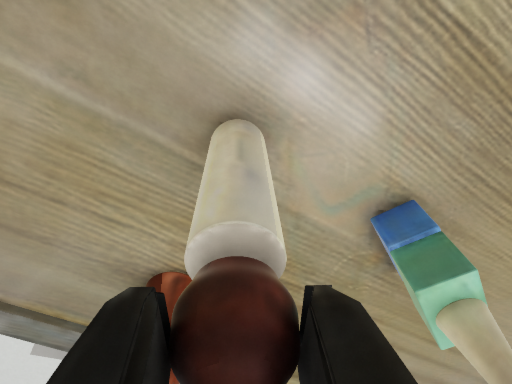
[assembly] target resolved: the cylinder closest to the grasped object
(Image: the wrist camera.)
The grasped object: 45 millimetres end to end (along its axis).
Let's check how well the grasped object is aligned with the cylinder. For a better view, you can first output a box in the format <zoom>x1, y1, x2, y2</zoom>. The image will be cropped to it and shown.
<zoom>110, 134, 360, 384</zoom>
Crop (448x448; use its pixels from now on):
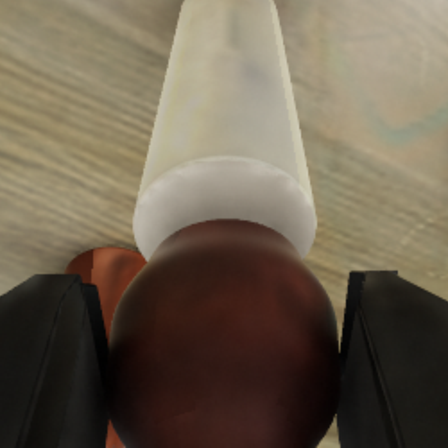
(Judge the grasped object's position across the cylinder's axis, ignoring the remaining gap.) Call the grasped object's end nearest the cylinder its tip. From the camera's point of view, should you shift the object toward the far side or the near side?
The near side
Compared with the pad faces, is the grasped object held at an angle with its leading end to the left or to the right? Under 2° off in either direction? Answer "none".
none
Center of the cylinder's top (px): [225, 234]
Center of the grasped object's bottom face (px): [226, 276]
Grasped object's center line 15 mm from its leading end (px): [224, 363]
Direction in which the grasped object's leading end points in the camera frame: [-0.04, -0.52, 0.85]
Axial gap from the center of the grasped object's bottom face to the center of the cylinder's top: 3 mm
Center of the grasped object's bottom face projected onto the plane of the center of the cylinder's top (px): [226, 263]
